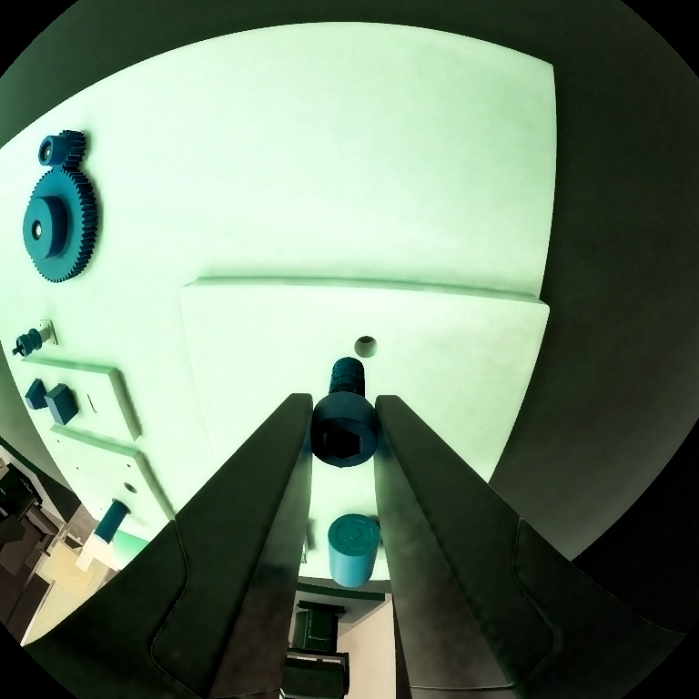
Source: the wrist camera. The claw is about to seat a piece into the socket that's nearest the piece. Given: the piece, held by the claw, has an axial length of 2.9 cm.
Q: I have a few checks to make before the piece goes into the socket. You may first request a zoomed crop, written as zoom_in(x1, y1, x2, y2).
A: zoom_in(220, 240, 470, 490)
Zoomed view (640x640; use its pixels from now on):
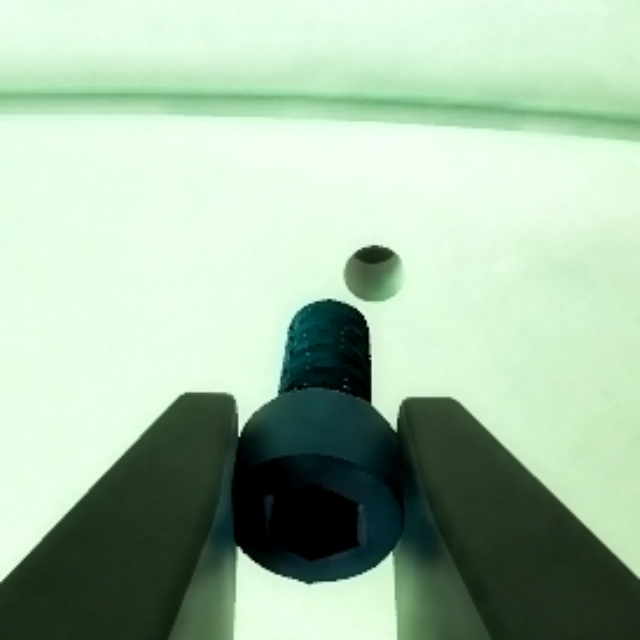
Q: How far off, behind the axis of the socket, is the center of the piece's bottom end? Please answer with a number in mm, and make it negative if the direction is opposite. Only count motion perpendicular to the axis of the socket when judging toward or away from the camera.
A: -9.6
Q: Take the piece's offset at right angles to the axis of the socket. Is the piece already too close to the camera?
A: Yes
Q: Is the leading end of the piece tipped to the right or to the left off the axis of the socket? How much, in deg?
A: Right, 0.9 deg
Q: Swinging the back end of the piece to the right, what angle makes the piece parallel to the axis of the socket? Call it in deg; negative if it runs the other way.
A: 0.9
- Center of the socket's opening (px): (375, 274)
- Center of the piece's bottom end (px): (329, 332)
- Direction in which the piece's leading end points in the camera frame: [0.04, -0.43, 0.90]
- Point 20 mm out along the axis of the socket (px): (378, 342)
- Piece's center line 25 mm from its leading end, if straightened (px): (318, 495)
